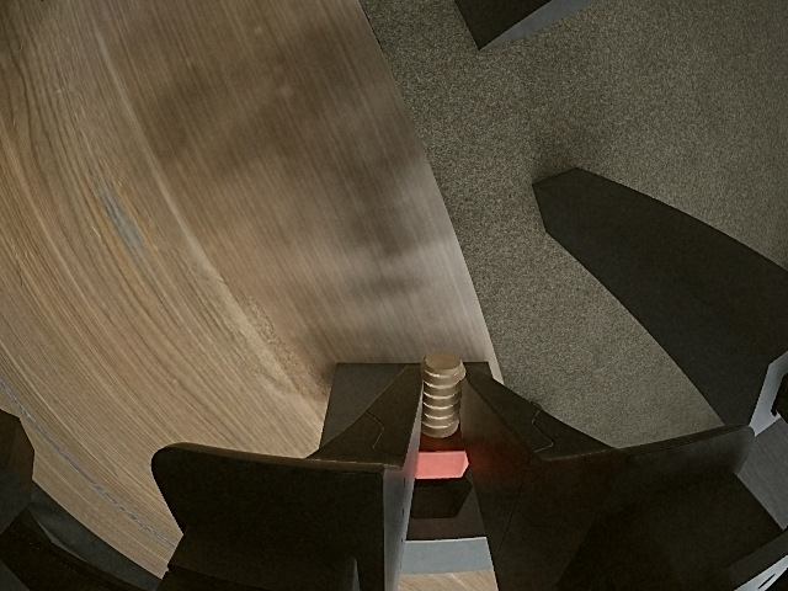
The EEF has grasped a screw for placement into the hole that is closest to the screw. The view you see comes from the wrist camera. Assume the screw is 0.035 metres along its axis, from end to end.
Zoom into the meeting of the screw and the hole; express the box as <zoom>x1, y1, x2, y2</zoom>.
<zoom>280, 300, 560, 580</zoom>
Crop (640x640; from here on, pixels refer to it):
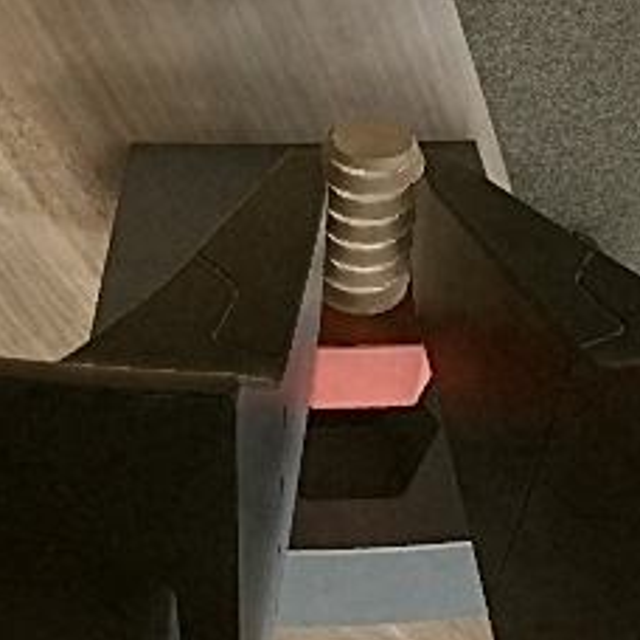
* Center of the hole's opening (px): [348, 428]
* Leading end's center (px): [354, 345]
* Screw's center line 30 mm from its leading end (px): [371, 172]
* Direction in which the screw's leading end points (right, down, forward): [-0.01, 0.93, 0.37]
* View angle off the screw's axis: 44 degrees
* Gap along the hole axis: 25.6 mm
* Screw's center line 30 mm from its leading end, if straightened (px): [370, 188]
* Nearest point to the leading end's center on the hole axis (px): [359, 334]
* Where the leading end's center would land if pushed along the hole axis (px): [343, 439]
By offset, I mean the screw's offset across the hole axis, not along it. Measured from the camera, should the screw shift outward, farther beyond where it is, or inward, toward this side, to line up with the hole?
Outward
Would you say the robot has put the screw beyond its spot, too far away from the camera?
No
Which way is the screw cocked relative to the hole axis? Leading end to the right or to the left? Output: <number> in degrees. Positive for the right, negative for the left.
0
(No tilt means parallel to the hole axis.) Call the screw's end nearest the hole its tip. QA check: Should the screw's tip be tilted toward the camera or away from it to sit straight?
The tip should be tilted 6° away from the camera.
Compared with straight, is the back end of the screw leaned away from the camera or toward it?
Away from the camera
